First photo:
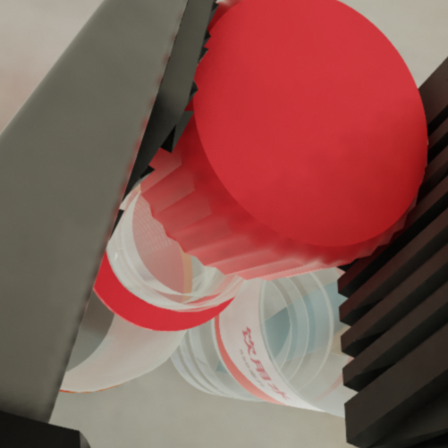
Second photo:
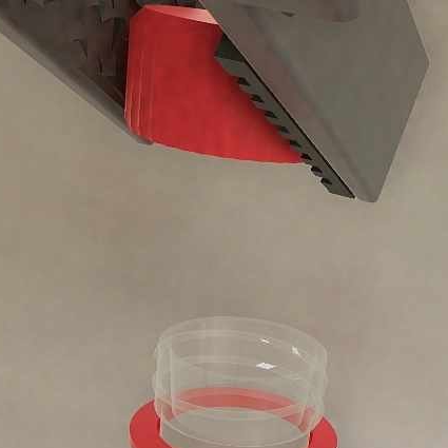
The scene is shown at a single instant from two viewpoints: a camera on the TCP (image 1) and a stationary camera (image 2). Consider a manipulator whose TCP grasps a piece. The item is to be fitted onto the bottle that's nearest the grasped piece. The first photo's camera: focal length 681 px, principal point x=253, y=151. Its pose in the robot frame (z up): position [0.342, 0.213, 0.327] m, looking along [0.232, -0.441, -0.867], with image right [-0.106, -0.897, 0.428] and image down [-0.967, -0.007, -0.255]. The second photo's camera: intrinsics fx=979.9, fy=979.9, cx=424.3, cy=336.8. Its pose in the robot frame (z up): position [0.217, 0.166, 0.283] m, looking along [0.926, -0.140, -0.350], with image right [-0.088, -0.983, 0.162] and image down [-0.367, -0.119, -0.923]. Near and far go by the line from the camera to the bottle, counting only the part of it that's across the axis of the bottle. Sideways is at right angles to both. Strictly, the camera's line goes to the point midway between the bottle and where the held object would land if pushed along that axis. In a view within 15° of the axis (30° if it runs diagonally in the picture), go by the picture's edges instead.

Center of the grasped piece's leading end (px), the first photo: x=250, y=154
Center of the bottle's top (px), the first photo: x=199, y=226
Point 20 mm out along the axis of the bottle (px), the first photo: x=252, y=202
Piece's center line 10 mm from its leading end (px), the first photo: x=289, y=130
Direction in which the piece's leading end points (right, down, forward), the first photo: [-0.43, 0.27, 0.86]
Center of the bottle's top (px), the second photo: x=244, y=346
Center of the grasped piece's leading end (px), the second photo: x=234, y=139
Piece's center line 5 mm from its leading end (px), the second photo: x=237, y=104
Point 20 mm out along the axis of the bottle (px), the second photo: x=258, y=219
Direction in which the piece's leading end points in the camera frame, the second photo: [-0.16, 0.93, 0.34]
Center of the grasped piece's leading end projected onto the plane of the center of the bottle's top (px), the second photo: x=215, y=333
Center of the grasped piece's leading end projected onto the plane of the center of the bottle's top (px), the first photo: x=169, y=202
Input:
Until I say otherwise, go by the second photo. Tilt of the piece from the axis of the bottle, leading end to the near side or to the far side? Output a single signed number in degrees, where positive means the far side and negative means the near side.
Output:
-1
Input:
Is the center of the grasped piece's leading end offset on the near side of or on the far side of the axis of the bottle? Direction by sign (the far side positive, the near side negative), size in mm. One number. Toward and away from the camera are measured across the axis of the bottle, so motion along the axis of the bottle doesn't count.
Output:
+4.3
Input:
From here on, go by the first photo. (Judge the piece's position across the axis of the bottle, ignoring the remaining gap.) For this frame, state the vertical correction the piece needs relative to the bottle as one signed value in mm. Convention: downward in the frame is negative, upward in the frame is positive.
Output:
-5.6 mm
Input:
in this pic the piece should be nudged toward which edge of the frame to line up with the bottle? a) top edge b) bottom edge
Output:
b
